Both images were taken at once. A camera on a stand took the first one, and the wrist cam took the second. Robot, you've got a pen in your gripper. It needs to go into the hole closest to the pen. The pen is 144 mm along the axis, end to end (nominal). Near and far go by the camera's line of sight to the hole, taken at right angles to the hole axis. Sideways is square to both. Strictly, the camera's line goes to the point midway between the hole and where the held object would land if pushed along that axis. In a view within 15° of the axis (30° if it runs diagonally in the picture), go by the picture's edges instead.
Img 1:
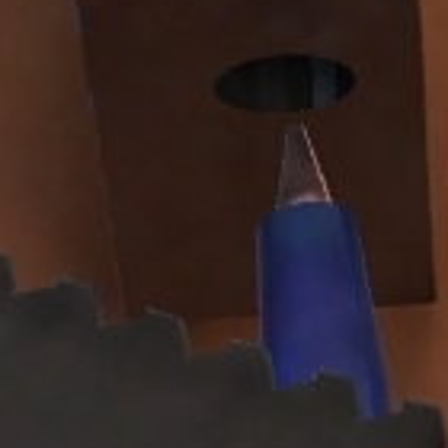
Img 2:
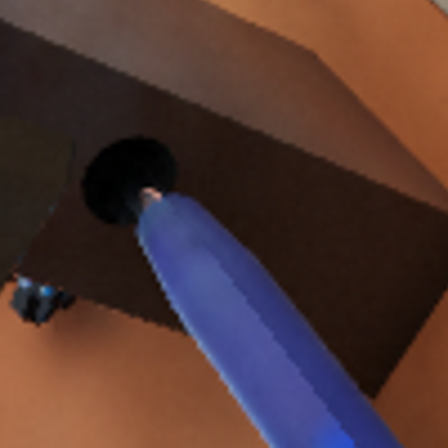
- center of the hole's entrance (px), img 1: [284, 83]
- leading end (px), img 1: [295, 127]
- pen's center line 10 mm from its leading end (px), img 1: [310, 248]
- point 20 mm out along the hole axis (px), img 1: [302, 337]
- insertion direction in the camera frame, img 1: [-0.08, -0.91, 0.40]
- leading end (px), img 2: [145, 193]
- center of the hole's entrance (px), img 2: [129, 181]
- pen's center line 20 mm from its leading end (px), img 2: [214, 278]
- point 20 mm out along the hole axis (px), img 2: [205, 278]
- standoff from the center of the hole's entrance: 3.5 mm
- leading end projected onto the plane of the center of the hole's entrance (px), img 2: [132, 176]
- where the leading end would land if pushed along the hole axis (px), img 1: [292, 83]
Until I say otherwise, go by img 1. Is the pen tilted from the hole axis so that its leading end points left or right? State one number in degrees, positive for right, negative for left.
-3
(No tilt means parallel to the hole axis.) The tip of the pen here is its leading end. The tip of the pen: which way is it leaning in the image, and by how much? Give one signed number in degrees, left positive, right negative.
3°
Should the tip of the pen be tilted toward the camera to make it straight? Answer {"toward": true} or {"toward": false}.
{"toward": true}
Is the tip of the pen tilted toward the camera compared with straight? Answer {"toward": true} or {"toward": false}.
{"toward": false}
